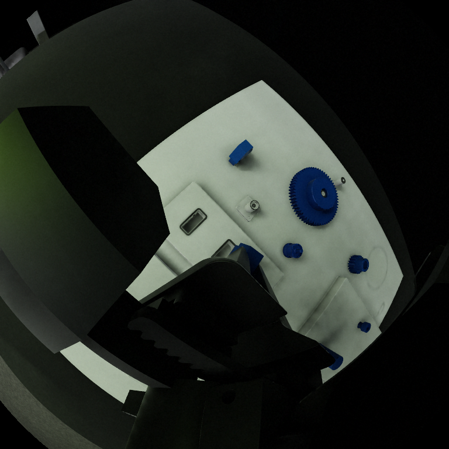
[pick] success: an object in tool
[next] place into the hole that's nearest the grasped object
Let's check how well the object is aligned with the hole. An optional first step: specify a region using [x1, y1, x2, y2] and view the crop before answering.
[190, 230, 290, 330]
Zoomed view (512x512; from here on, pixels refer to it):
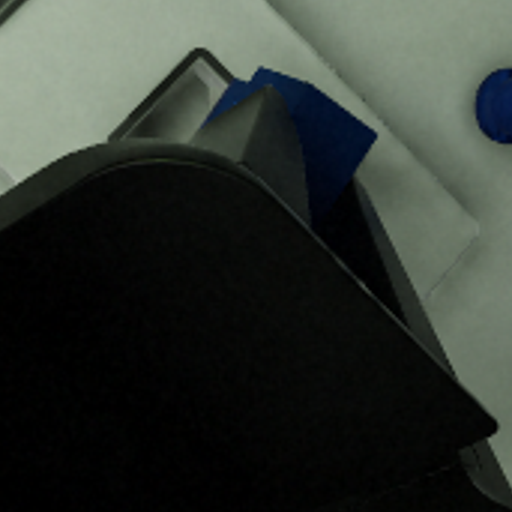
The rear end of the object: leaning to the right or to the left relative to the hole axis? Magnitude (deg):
Can't tell exactly from this view: somewhere between 8.0 deg left and 22.0 deg right. A closer look or another angle would help.
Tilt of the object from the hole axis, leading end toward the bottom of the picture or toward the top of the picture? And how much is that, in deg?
Unclear from this view: probably between 30.0 deg up and 1.0 deg up. I'd look again from closer, or from another side.
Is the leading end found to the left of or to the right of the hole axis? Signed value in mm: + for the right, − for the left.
2.5
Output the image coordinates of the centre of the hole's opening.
x=182, y=123
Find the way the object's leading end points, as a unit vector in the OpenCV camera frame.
[-0.32, -0.05, 0.95]
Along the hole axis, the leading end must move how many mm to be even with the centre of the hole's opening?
Hard to tell from nearly end-on: probably 10 to 27 mm. A side view would settle it.
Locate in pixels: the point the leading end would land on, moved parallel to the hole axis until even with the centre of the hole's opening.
x=197, y=131
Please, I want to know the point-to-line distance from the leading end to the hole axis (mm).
2.8
